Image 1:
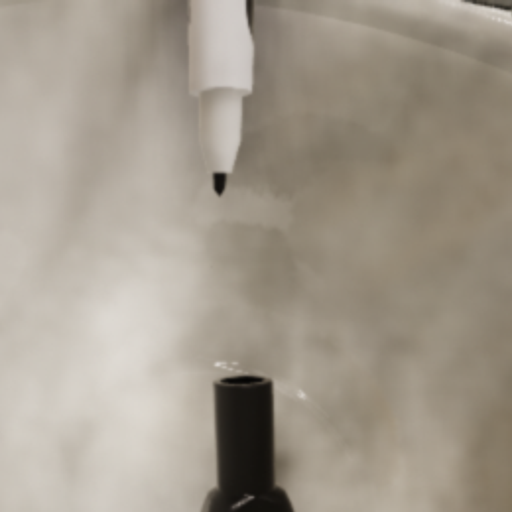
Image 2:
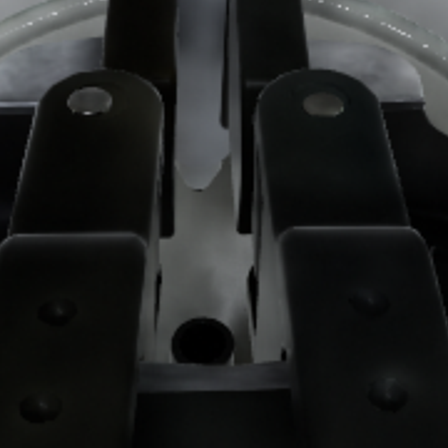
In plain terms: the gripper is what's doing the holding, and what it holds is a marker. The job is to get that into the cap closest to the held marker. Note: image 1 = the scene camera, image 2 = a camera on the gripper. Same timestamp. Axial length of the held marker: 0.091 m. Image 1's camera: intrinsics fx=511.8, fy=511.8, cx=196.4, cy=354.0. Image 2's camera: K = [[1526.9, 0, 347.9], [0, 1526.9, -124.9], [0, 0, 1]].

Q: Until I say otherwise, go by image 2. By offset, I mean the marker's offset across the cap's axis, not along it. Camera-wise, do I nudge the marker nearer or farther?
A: nearer

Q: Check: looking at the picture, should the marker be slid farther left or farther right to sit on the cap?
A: Farther right

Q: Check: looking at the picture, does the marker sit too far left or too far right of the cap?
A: Too far left

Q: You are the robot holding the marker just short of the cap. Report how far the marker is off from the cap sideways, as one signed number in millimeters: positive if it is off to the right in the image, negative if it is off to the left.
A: -2 mm

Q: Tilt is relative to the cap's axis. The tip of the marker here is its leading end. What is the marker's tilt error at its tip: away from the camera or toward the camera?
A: The tip is off by 12° away from the camera.
